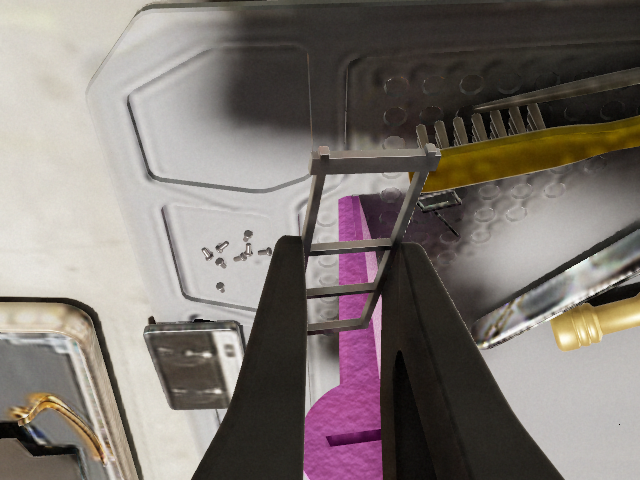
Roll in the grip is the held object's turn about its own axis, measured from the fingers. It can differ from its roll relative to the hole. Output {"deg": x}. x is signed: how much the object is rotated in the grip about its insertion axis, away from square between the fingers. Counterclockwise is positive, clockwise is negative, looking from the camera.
{"deg": 9}
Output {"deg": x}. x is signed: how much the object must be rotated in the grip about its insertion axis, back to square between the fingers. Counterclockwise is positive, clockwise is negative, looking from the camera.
{"deg": -9}
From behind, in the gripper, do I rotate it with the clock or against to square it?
with
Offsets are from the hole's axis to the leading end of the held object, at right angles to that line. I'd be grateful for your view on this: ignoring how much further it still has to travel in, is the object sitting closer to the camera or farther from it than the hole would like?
farther
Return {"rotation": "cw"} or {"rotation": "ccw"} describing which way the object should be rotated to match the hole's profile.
{"rotation": "cw"}
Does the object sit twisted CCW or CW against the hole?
It sits twisted 9° CCW.
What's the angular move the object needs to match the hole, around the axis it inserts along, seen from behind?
9 degrees clockwise
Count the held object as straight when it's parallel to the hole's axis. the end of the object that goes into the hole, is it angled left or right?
left
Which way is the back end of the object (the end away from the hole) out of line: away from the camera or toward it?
Toward it
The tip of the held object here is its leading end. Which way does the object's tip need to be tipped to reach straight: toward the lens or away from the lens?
Toward the lens, by 10°.
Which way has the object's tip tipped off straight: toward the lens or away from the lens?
Away from the lens, by 10°.
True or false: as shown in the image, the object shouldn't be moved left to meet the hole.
False
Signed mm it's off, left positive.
-1 mm
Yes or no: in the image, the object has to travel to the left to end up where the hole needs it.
Yes
